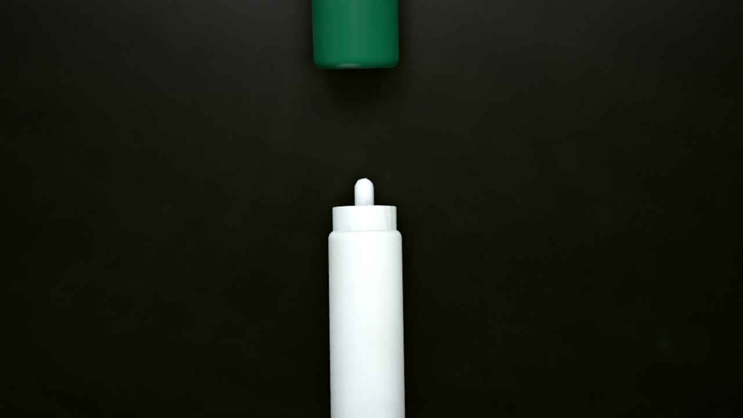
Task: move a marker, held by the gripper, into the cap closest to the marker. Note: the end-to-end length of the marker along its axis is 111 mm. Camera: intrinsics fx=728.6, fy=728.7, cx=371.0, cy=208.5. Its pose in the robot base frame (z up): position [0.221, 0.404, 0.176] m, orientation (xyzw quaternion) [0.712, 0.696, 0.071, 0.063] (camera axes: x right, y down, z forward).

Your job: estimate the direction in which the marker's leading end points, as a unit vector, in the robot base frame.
[-0.97, 0.01, -0.23]
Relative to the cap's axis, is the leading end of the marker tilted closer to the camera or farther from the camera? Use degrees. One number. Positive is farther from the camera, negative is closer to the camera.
14
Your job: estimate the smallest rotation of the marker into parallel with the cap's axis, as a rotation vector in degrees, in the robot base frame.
[0, 14, 0]
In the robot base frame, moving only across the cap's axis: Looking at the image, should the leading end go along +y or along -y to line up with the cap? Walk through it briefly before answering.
Move right ≈ -1.1 mm, along [0.00, 1.00, 0.00]
Move farther from the camera ≈ -2.1 mm, along [-0.01, 0.00, -1.00]
y: -1.1 × 1.0 + -2.1 × 0.0 = -1.1 mm
=> -y
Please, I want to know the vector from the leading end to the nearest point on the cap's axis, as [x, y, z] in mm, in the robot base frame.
[0.0, -1.1, 2.1]
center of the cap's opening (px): (356, 67)
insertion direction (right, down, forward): [-0.02, -0.98, -0.20]
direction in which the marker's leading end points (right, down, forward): [-0.02, -1.00, 0.05]
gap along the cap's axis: 25.4 mm
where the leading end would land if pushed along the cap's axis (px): (361, 67)
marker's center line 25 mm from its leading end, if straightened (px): (366, 281)
